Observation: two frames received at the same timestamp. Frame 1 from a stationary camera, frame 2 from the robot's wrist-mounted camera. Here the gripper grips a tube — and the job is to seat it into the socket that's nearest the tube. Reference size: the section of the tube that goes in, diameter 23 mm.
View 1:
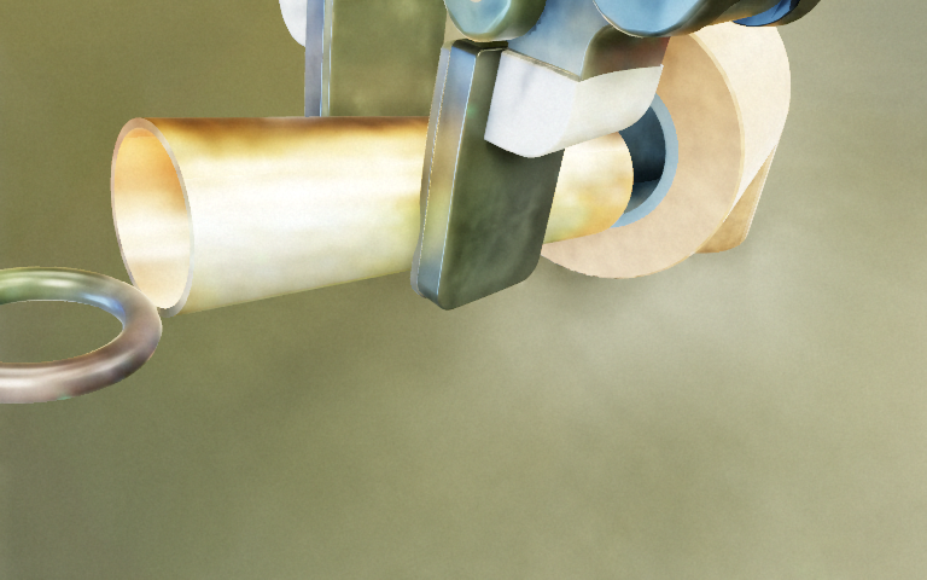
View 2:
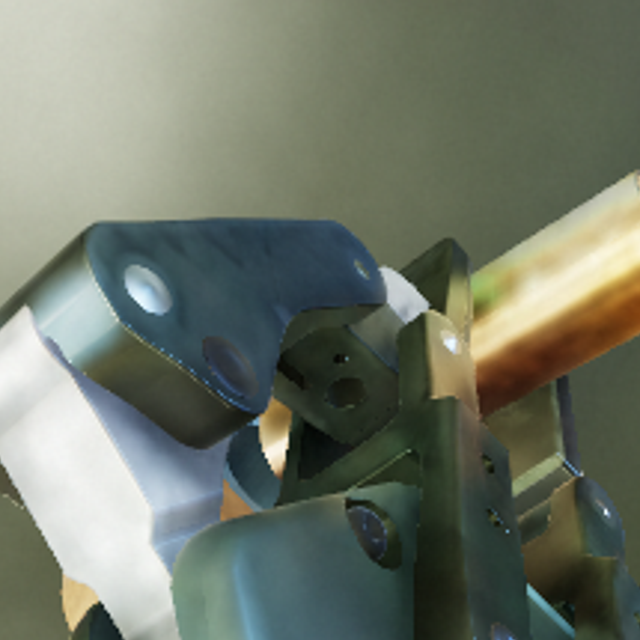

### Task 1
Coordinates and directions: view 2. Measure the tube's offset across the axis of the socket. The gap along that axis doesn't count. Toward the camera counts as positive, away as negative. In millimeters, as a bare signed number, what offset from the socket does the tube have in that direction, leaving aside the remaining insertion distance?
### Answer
-4.1
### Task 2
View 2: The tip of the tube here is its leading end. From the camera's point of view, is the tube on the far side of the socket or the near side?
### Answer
The far side
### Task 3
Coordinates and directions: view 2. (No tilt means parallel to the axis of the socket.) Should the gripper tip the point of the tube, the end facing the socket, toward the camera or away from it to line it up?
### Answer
Toward the camera
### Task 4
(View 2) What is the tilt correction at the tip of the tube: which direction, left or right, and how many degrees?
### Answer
Right, 19°
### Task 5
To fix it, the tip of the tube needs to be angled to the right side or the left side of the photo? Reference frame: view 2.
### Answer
It needs to be angled to the right side.
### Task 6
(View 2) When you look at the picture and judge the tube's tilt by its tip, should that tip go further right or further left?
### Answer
The tip should go further right.
